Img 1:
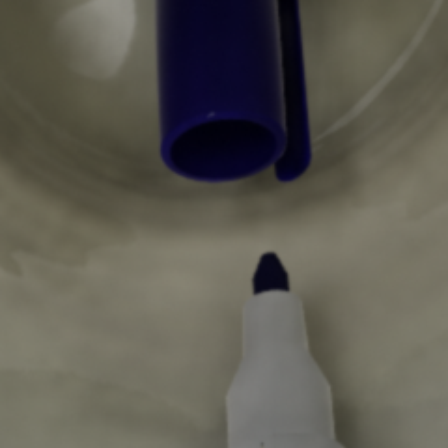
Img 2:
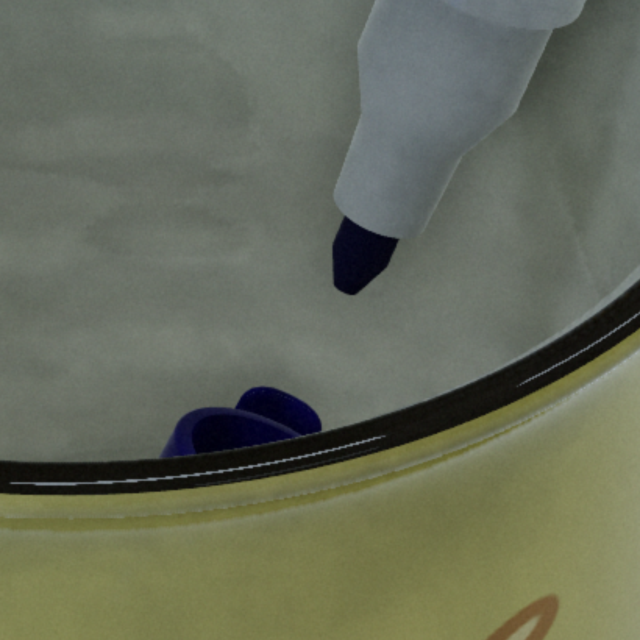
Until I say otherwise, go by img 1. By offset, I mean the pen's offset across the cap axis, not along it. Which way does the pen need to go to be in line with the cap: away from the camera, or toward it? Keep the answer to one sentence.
It needs to go toward the camera.

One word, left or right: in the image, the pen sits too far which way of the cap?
right

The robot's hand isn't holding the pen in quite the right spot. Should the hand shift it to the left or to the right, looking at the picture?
It should shift it to the left.

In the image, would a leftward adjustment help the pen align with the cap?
Yes

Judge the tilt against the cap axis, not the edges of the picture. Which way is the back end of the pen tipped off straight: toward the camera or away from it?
The back end is tipped toward the camera.

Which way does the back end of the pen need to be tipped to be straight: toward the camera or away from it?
The back end needs to be tipped away from the camera.

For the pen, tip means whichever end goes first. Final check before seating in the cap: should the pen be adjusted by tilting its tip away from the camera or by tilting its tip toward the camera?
It should be adjusted by tilting its tip 7° toward the camera.
